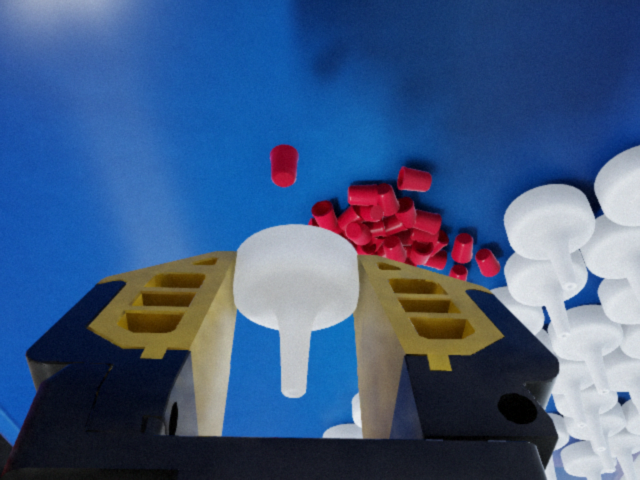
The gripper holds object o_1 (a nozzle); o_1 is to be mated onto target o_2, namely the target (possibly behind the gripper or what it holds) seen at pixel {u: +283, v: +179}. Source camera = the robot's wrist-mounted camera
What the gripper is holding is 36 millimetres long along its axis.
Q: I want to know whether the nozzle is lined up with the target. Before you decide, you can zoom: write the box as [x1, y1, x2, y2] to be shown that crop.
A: [170, 140, 410, 380]
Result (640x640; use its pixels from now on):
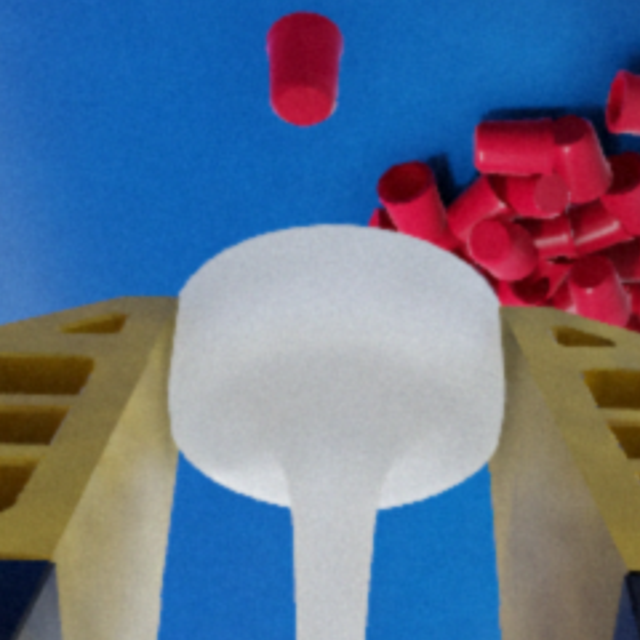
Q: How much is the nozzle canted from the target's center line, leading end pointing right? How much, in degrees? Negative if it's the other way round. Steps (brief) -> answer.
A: Leading end at (339,331)
30 mm back along its center line: (331,611)
If it were straight, that would be at (337,603)
The difference has a component of 5.6 px left
At about 11.71 px/mm, that's 5.6 / 11.71 = 0.5 mm
Its tail end leans asin(0.5 / 30) = 1° that way, so its leading end points right
Answer: 1
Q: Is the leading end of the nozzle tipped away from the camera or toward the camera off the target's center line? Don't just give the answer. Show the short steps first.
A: If it were straight, the nozzle would be seen about 51° from end-on
It's seen about 53° from end-on
Its tail end leans 53 - 51 = 2° away from the camera, so its leading end points toward the camera
Answer: toward
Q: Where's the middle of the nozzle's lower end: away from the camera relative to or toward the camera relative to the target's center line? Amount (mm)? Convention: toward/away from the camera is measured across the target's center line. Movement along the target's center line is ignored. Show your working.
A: Leading end at (339,331), target at (303,106)
Gap along the axis ≈ 29.1 mm
Pushed straight on, it lands at (340,121)
Its miss has a component of 13.9 px away from the camera
Scale that way ≈ 6.79 px/mm
Offset = 13.9 / 6.79 = 2.0 mm
Answer: away, 2.0 mm
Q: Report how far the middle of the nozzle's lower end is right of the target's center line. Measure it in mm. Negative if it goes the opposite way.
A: 4.0
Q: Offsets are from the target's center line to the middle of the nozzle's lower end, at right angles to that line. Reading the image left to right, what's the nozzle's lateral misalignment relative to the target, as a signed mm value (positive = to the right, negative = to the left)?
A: +4.0 mm
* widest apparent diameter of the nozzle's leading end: 334 px
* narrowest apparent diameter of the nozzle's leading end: 200 px
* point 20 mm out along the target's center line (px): (299,245)
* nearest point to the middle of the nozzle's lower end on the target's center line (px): (297,317)
